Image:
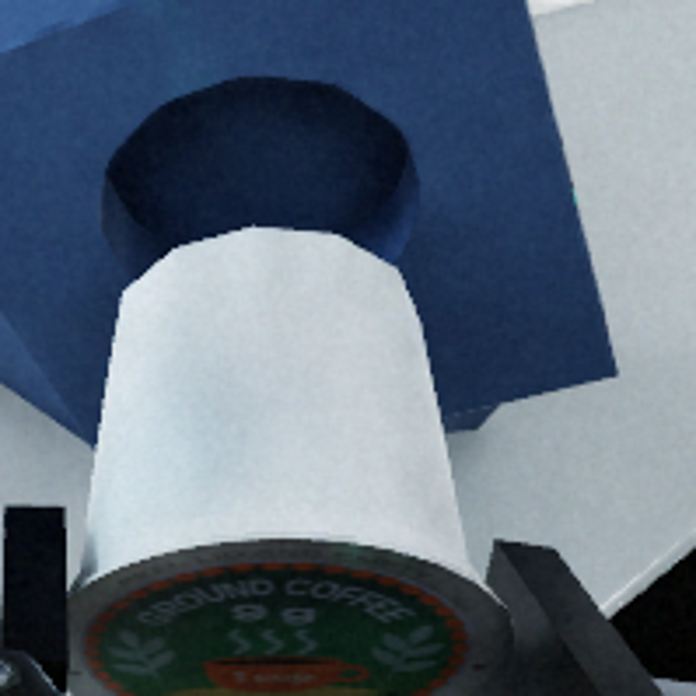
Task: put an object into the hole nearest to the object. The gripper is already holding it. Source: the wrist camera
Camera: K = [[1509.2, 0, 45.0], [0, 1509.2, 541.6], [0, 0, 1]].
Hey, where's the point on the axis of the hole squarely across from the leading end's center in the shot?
[260, 281]

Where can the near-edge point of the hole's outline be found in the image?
[253, 75]

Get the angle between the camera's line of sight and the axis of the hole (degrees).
41 degrees

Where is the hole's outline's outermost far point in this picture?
[261, 322]

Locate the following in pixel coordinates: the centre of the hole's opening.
[257, 209]

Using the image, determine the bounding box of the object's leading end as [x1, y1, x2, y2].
[114, 222, 417, 411]

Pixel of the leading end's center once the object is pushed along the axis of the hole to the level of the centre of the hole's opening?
[261, 253]

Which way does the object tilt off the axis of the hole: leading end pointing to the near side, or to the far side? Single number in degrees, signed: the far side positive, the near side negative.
-6

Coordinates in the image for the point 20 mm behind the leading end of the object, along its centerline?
[267, 459]

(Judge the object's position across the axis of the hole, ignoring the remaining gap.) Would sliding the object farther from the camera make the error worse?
Yes

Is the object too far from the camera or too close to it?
Too far from the camera, by 7.4 mm.

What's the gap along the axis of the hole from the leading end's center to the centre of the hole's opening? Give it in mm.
12.7 mm

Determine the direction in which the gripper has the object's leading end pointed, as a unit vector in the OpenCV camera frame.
[0.05, -0.86, 0.50]

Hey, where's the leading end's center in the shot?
[263, 324]
